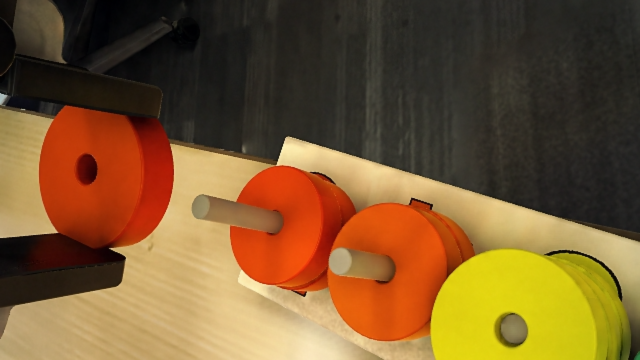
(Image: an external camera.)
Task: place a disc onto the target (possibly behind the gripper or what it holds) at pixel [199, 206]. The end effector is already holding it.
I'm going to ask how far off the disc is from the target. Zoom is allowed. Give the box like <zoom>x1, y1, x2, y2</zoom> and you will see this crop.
<zoom>20, 40, 230, 250</zoom>
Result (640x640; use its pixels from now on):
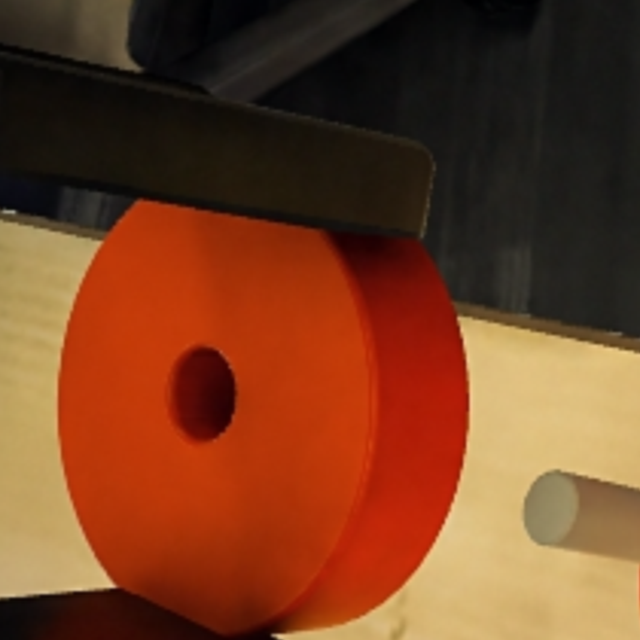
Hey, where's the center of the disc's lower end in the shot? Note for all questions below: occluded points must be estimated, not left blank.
x=306, y=405
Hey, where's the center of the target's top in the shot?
x=546, y=507
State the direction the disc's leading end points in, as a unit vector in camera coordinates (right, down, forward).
[0.51, 0.01, 0.86]
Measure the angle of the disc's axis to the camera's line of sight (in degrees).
48
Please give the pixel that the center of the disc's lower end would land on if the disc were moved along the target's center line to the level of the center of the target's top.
x=492, y=448
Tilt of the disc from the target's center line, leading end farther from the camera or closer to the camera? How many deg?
7 degrees farther
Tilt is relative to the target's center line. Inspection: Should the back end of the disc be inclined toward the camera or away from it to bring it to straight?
The back end should be inclined 7° away from the camera.
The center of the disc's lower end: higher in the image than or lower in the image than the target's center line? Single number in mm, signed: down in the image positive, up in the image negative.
-4
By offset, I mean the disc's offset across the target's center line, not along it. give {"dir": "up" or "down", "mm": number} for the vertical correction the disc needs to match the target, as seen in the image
{"dir": "down", "mm": 4}
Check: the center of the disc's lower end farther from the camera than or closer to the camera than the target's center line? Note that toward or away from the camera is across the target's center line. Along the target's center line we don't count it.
Farther
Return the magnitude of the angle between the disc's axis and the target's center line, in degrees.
11
